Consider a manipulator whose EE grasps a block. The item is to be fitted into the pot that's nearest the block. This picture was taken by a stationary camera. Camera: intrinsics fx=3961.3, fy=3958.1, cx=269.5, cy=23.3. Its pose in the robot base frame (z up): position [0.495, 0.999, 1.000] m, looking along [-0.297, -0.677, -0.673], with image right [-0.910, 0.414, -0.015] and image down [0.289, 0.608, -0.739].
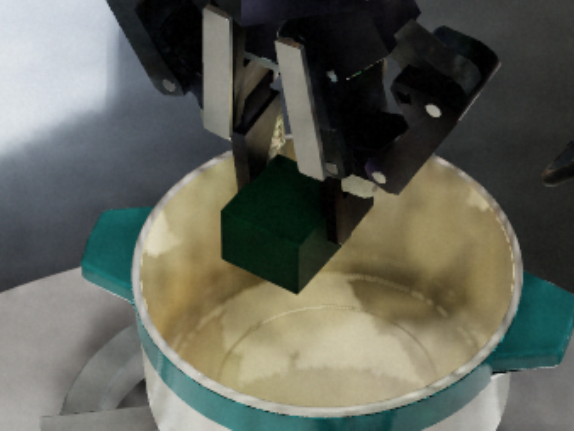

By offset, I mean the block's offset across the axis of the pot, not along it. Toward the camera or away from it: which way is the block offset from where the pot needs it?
Away
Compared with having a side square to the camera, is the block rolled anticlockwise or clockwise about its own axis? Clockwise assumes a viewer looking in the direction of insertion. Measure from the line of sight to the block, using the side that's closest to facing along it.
clockwise
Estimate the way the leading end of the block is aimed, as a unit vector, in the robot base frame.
[0.01, -0.01, -1.00]
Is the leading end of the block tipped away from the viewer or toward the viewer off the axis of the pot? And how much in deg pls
0°
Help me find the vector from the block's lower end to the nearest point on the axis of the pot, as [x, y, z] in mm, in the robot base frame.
[-9.3, 10.9, 0.0]
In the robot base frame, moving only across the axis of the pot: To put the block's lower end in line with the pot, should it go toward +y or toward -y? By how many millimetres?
+y, 10.9 mm
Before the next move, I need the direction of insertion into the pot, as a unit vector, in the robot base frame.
[0.00, 0.00, -1.00]
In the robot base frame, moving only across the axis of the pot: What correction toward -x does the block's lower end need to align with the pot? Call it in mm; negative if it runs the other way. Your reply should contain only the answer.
+9.3
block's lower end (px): (286, 247)
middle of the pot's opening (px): (327, 265)
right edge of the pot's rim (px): (515, 263)
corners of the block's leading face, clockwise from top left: (275, 200), (352, 235), (297, 296), (220, 259)
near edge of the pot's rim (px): (329, 405)
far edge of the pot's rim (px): (324, 135)
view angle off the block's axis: 44°
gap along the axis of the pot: 2.4 mm
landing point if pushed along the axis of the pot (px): (286, 252)
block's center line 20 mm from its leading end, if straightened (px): (285, 203)
